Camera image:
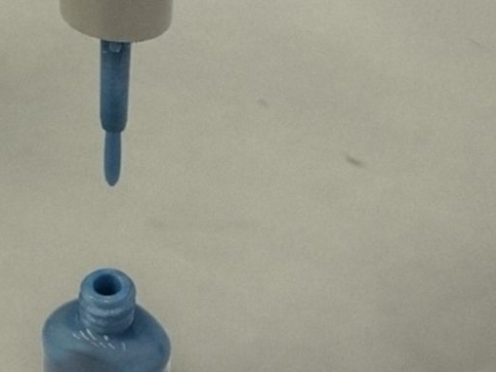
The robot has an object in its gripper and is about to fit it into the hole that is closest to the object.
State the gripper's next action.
Swing the object's tail end 4° away from the camera, pivoting on its bottom. Move the object 1.8 mm away from the camera. Then slide it straight in.
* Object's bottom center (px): [112, 184]
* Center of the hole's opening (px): [107, 284]
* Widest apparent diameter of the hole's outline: 28 px
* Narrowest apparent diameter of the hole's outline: 20 px
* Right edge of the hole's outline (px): [121, 284]
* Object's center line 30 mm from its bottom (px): [115, 39]
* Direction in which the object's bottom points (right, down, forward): [-0.15, 0.68, 0.72]
